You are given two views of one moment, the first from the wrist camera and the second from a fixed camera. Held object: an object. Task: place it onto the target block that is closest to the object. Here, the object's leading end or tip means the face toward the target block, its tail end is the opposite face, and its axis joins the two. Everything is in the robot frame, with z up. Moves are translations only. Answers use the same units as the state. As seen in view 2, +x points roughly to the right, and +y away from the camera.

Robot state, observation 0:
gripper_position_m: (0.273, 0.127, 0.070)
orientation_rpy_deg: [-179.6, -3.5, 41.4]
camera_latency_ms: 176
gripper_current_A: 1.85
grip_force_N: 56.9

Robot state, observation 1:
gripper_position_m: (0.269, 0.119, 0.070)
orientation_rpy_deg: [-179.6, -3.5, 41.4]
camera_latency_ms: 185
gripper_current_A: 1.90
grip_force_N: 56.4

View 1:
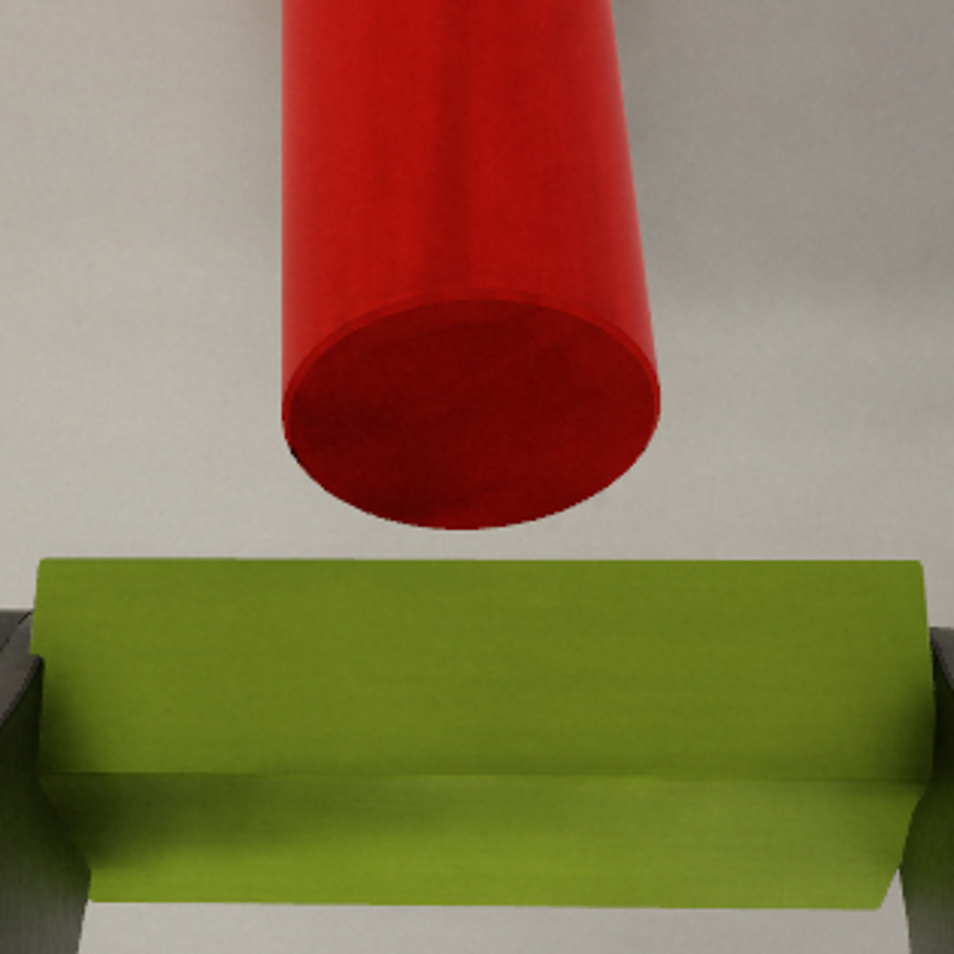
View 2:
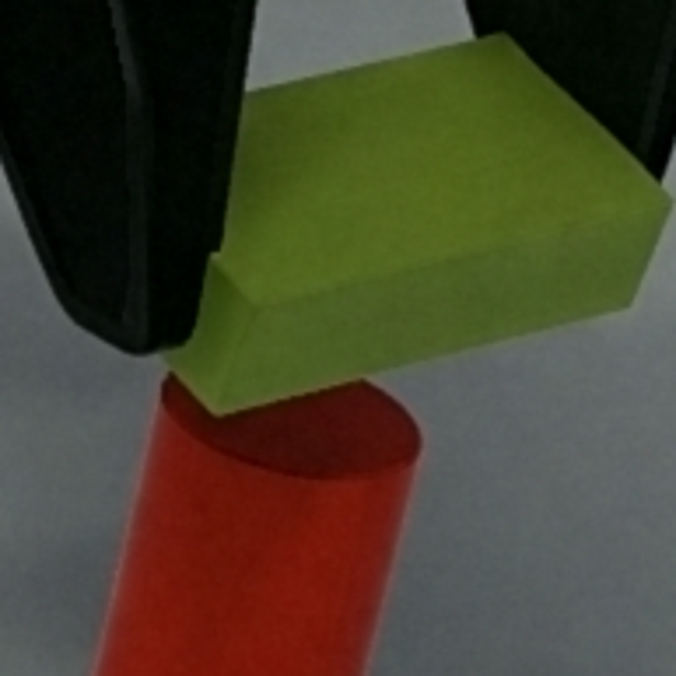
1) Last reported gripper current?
1.90 A
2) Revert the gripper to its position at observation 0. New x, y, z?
(0.273, 0.127, 0.070)
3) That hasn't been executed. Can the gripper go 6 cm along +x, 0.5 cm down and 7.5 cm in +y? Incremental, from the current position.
(0.060, 0.075, -0.005)
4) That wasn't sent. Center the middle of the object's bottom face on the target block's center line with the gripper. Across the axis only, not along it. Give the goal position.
(0.268, 0.121, 0.070)
